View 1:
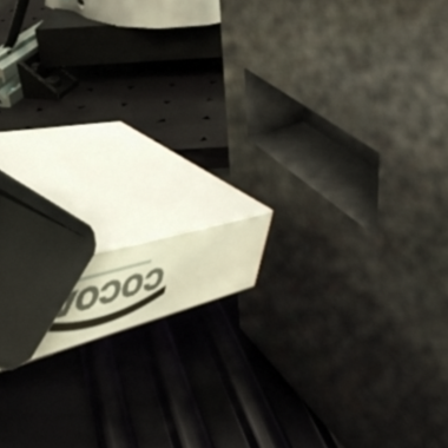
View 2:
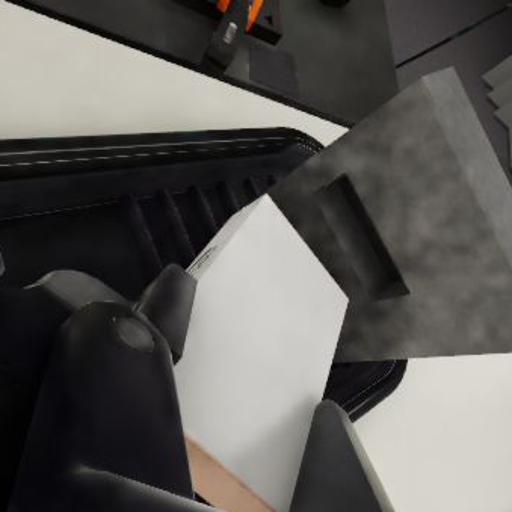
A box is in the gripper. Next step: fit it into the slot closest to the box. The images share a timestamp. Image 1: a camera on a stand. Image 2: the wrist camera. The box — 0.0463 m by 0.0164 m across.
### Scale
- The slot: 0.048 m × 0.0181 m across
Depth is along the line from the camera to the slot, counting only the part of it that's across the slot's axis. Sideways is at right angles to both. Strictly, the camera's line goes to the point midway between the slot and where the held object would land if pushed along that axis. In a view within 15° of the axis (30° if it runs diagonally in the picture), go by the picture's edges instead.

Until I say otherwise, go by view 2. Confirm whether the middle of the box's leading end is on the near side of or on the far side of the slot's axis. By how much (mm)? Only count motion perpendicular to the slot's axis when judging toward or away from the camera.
far side, 7 mm
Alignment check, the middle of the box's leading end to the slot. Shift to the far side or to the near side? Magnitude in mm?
near side, 7 mm
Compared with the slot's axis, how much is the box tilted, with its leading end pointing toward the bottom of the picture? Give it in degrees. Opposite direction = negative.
-18.2
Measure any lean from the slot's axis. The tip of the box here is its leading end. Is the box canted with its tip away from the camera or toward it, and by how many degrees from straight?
Tip away from the camera, 15.3°
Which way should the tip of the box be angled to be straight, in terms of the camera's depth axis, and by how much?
Toward the camera, 15.3°
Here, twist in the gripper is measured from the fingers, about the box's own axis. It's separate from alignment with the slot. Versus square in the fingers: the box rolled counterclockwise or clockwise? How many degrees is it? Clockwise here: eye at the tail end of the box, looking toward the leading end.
clockwise, 6.3 degrees
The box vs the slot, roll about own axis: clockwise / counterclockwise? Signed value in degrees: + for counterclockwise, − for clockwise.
-2.0
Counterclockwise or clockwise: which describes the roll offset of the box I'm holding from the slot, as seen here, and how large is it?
Clockwise, 2.0°.
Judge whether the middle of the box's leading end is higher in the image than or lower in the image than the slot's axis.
higher
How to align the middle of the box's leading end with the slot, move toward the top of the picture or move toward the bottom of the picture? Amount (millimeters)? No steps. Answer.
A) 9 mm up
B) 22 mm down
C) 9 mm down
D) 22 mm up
C
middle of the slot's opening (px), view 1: [304, 144]
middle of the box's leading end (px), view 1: [183, 198]
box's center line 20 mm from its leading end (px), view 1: [104, 213]
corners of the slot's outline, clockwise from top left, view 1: [244, 67], [379, 152], [376, 237], [247, 138]
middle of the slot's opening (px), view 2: [359, 241]
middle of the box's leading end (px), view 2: [291, 258]
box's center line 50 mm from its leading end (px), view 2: [232, 374]
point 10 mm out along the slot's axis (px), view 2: [344, 253]
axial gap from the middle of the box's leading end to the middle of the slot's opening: 25 mm
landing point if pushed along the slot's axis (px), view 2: [333, 229]
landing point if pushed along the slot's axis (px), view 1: [284, 163]
